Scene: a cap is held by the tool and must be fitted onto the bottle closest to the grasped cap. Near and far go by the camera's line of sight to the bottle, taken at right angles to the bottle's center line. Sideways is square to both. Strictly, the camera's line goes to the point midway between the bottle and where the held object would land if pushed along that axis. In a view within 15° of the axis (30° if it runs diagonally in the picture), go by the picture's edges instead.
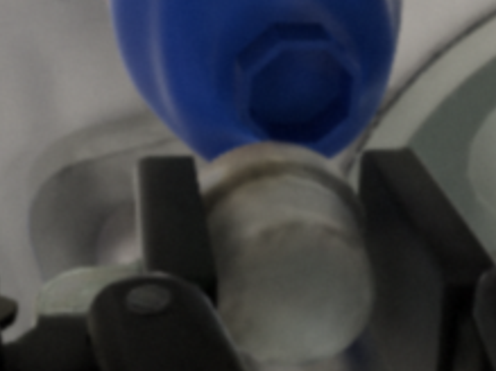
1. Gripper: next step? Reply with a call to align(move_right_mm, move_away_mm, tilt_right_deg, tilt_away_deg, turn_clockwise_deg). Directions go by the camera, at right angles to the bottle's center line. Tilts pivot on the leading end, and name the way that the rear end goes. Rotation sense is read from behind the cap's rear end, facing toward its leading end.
align(11.7, -1.0, -2, 8, 0)
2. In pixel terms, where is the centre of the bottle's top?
(301, 97)
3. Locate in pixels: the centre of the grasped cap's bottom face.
(266, 227)
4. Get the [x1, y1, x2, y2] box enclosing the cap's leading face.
[175, 140, 358, 310]
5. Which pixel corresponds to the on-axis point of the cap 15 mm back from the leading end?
(284, 269)
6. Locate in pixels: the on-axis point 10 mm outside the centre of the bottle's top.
(314, 123)
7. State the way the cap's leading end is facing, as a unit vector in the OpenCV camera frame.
[0.00, -0.34, 0.94]
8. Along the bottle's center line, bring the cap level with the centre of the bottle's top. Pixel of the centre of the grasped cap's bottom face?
(233, 132)
